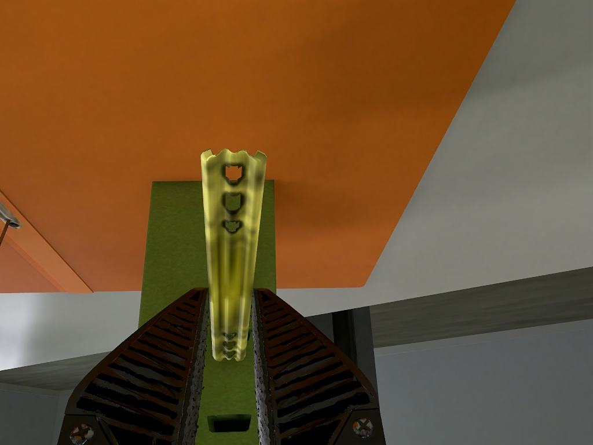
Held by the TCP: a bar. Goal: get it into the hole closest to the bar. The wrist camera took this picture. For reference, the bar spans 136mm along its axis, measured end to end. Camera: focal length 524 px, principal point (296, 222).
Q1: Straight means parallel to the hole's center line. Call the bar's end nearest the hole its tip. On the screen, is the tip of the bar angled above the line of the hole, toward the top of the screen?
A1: No
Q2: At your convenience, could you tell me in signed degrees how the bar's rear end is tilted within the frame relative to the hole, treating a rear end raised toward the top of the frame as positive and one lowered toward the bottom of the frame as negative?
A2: +6.1°
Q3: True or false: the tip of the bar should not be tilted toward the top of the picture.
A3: False
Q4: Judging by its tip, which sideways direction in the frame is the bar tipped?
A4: Left
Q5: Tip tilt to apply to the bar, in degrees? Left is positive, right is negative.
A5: -4.8°
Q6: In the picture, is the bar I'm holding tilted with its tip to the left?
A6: Yes
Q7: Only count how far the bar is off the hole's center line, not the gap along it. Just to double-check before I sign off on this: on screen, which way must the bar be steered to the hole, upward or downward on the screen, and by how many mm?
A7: Upward, 12.5 mm
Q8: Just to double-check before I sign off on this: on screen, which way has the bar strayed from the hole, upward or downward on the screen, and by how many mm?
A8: Downward, 12.5 mm
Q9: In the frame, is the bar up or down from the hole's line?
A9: It's down from the line in the frame.
